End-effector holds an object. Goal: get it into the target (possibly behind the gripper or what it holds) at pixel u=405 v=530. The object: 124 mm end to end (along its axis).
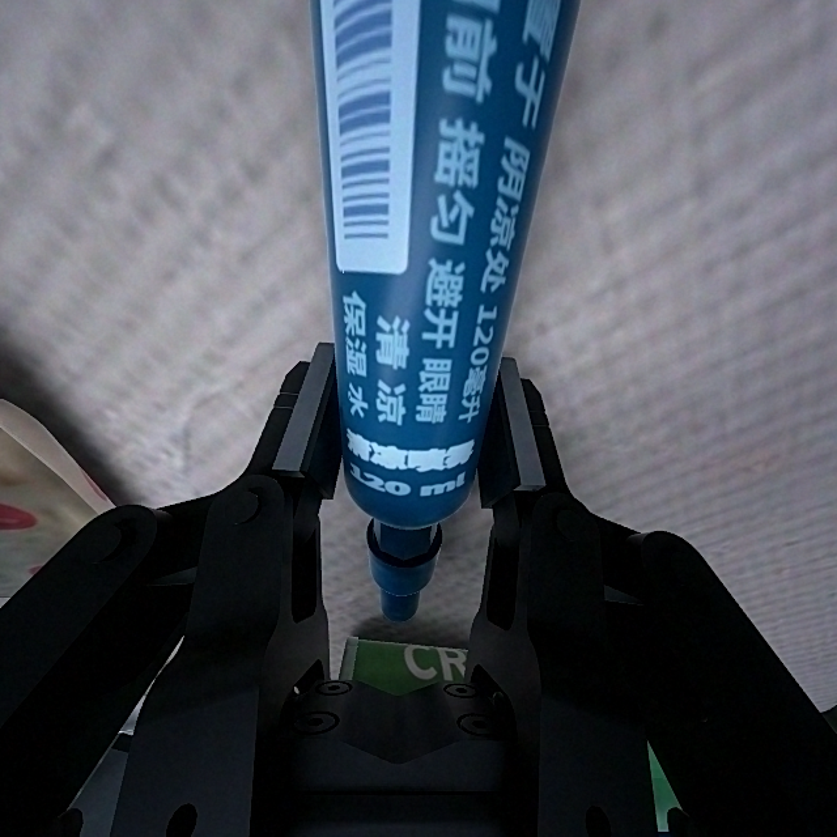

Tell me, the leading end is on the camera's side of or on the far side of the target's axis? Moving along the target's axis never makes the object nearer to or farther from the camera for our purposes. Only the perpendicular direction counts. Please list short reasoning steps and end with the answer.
Leading end at (405, 531), target at (405, 530)
Gap along the axis ≈ 1.9 mm
Pushed straight in, it lands at (404, 534)
Its miss has a component of 3.9 px towards the camera
Scale that way ≈ 2.33 px/mm
Offset = 3.9 / 2.33 = 1.7 mm
Answer: camera's side

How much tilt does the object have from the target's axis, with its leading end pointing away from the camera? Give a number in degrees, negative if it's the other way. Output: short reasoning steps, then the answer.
If it were straight, the object would be seen about 39° from end-on
It's seen about 39° from end-on
Its tail end leans 39 - 39 = 0°
Answer: 0

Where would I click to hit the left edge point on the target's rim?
(372, 528)

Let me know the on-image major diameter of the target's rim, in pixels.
64

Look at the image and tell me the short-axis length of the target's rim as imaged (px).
55

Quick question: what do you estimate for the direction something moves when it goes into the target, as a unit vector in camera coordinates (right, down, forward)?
[-0.08, 0.89, 0.44]

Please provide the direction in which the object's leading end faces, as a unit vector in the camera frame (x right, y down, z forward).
[-0.07, 0.89, 0.45]

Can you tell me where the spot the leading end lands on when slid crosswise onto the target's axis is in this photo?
(405, 527)

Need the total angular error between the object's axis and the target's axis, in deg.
0
